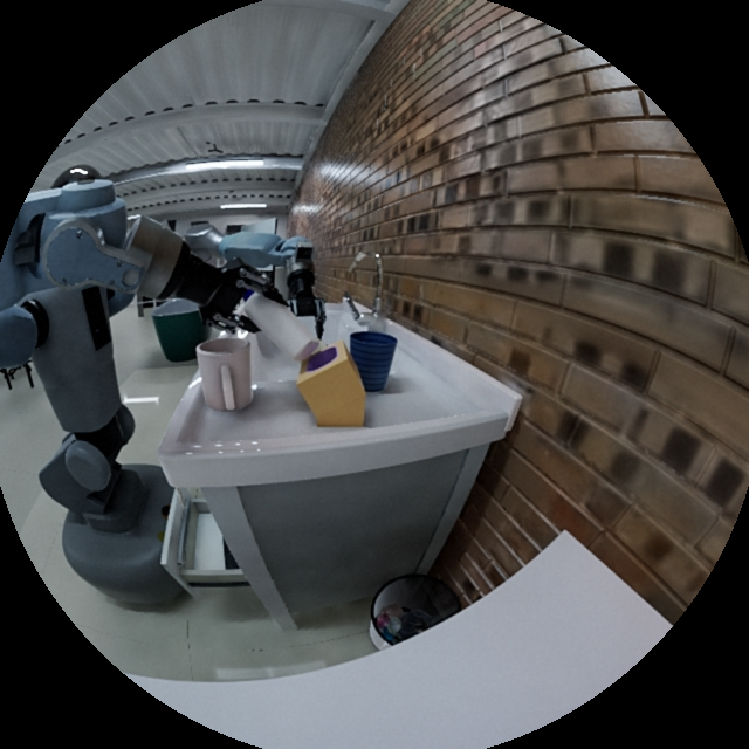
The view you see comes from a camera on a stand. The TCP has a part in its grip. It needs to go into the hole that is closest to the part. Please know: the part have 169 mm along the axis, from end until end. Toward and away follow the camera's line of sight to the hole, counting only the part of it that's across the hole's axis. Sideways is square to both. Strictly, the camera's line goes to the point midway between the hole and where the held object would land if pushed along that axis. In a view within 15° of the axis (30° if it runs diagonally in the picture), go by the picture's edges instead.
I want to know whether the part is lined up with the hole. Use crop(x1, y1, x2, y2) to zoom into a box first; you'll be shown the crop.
crop(180, 220, 390, 430)
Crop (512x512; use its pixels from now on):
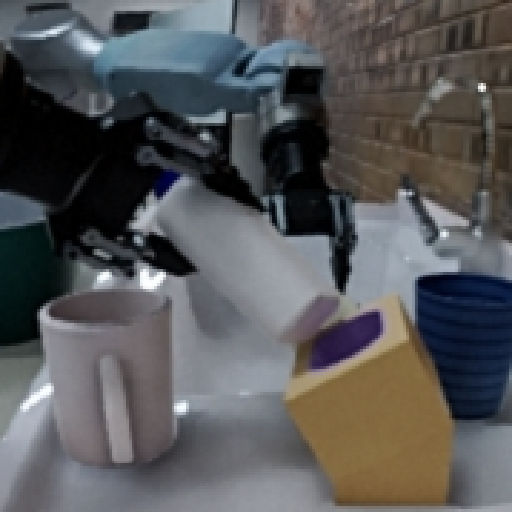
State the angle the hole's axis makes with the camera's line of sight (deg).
75.4°
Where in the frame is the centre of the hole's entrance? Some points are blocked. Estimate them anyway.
(347, 338)
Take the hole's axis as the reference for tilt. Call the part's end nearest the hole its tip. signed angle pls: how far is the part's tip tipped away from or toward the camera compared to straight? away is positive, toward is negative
-23.9°
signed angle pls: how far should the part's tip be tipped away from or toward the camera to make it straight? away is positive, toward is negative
+23.9°
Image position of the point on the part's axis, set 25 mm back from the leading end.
(283, 293)
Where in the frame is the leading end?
(313, 322)
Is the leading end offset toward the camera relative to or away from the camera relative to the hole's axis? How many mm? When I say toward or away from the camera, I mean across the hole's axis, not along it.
Unclear from this view: somewhere between 10.0 mm toward and 17.0 mm away. I'd look again from closer, or from another side.
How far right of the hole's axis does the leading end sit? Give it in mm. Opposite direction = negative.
-12.8
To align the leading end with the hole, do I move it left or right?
Right
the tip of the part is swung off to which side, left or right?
right
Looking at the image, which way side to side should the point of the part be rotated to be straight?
Left
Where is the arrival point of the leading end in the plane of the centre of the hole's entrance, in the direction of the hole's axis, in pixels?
(325, 345)
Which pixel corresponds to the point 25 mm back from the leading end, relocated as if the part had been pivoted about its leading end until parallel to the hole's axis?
(292, 285)
